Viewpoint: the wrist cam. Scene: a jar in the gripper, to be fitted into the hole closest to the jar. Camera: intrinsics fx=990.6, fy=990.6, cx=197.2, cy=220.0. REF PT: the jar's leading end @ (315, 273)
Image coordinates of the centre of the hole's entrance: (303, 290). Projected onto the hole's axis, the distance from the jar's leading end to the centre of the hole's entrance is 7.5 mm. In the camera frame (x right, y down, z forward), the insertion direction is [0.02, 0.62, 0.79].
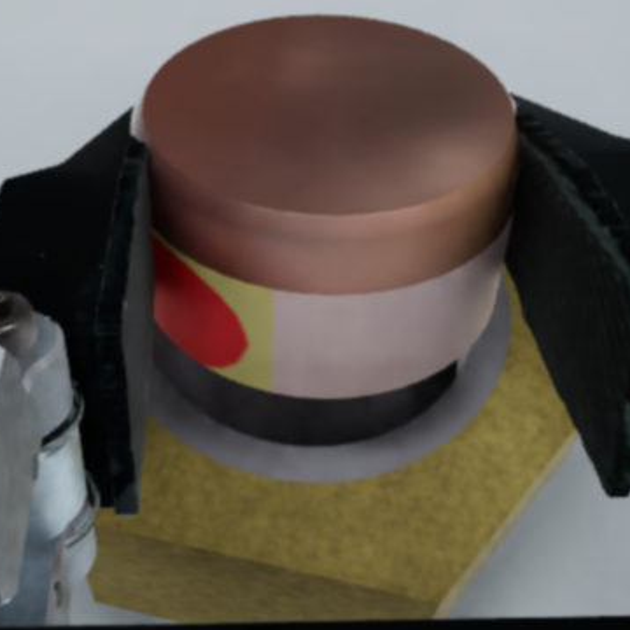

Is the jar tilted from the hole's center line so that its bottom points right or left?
right
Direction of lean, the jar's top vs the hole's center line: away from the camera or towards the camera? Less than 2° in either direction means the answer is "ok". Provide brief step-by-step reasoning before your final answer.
If it were straight, the jar would be seen about 35° from end-on
It's seen about 48° from end-on
Its top leans 48 - 35 = 13° away from the camera, so its bottom points towards the camera
Final answer: away
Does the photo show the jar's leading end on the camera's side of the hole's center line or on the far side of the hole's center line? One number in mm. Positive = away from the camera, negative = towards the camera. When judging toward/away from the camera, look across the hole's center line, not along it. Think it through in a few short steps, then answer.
Bottom at (315, 273), hole at (303, 290)
Gap along the axis ≈ 7.5 mm
Pushed straight in, it lands at (311, 304)
Its miss has a component of 13.4 px towards the camera
Scale that way ≈ 6.0 px/mm
Offset = 13.4 / 6.0 = 2.2 mm
Final answer: -2.2
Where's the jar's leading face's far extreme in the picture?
(329, 173)
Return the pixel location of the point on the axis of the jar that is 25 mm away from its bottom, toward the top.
(324, 113)
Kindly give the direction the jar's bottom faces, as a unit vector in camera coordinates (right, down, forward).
[0.03, 0.78, 0.63]
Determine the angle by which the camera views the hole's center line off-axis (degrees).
34°
